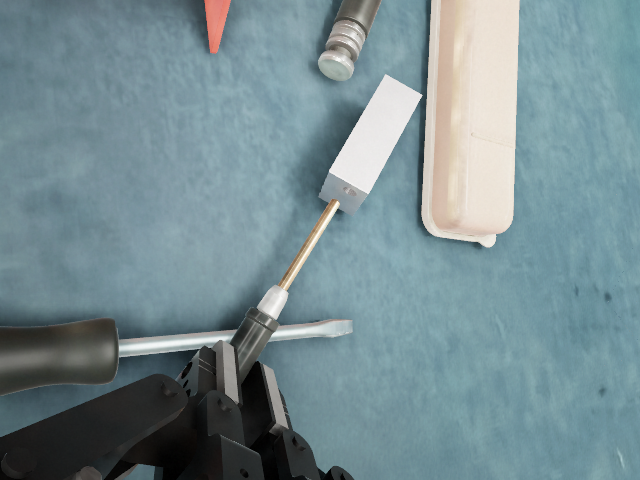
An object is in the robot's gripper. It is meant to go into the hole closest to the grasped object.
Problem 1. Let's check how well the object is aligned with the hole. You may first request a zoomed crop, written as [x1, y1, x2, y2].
[300, 170, 400, 270]
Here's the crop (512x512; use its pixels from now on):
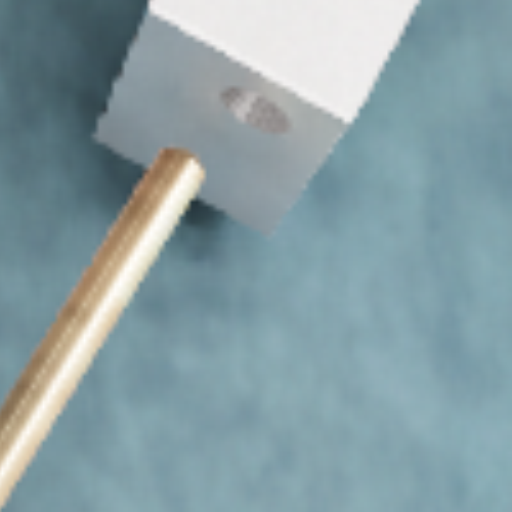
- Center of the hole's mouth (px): (256, 111)
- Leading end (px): (188, 153)
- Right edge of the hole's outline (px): (289, 130)
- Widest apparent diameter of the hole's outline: 77 px
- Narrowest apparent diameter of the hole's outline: 32 px
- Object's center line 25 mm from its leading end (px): (32, 405)
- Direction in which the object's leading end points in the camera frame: [0.51, -0.83, 0.24]
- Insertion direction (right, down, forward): [0.47, -0.83, 0.30]
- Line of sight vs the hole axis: 65.7°
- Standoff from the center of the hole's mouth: 4.1 mm
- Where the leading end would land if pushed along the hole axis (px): (211, 113)
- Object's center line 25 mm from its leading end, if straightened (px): (45, 406)
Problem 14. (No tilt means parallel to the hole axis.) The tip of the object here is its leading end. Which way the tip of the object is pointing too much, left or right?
It points too much to the right.
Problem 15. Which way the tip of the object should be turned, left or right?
It should be turned to the left.
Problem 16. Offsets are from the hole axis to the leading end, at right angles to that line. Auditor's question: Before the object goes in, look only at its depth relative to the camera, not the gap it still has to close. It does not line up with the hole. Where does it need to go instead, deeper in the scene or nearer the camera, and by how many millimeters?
Nearer the camera, 4.9 mm
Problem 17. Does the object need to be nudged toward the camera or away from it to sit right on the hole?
Toward it
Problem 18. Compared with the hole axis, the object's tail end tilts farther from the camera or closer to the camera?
Farther
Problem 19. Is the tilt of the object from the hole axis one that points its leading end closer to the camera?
Yes
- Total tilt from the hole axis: 4.4°
